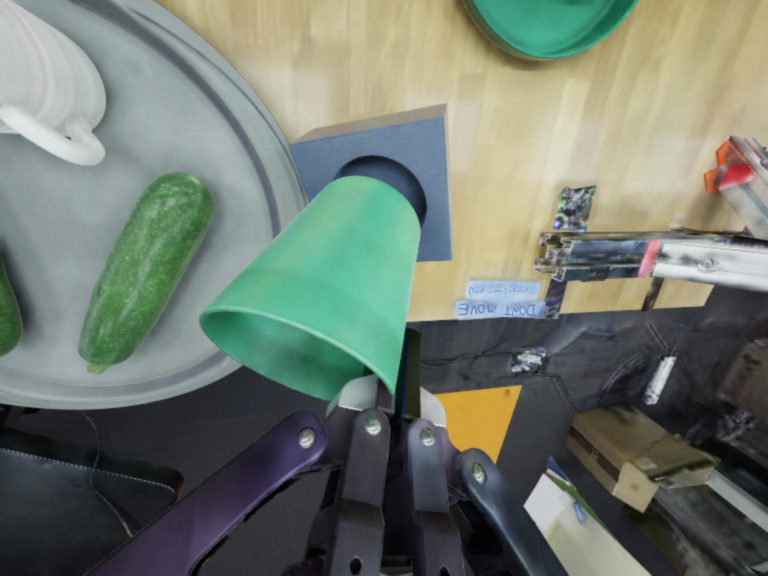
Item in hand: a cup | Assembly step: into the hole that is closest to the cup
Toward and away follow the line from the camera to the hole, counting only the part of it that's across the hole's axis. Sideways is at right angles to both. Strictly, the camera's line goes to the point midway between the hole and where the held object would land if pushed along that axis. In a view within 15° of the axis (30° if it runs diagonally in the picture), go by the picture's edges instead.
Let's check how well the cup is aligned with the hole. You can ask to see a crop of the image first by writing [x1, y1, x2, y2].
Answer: [180, 100, 510, 430]
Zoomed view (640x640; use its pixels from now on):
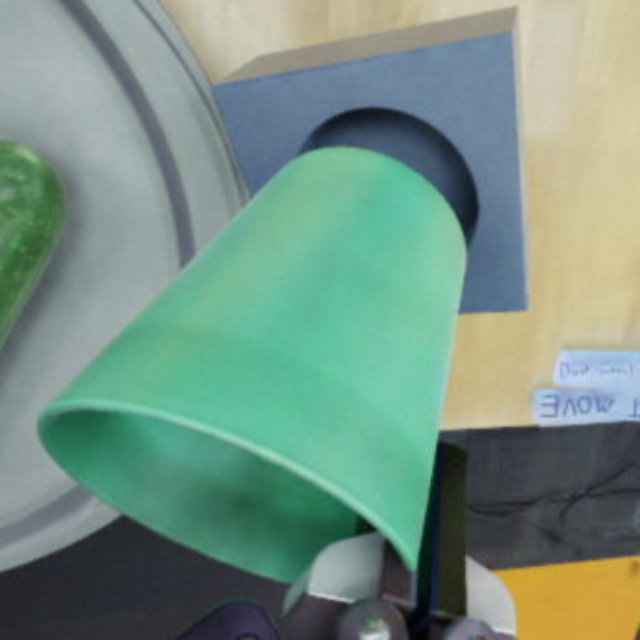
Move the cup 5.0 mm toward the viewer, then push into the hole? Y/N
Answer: No. That move goes the wrong way. Swing the cup's tail end 12° toward the viewer, pivoting on its leading end. Shift the cup 5.0 mm away from the viewer. Then slide it straight in.
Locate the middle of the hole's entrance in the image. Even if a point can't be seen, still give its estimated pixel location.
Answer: (381,209)
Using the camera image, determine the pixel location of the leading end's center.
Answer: (366,239)
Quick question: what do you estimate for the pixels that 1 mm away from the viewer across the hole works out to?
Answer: 2.8
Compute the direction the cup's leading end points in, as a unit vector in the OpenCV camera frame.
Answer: [0.28, -0.76, 0.58]
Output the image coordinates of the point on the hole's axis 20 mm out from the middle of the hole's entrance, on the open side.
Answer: (366,239)
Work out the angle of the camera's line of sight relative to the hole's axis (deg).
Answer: 29
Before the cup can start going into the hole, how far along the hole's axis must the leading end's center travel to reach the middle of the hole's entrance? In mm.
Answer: 28.1 mm
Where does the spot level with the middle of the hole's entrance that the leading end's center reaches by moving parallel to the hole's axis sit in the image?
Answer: (387,196)
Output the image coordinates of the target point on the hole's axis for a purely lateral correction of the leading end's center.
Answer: (359,252)
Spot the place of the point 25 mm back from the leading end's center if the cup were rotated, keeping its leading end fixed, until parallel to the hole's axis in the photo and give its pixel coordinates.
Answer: (341,288)
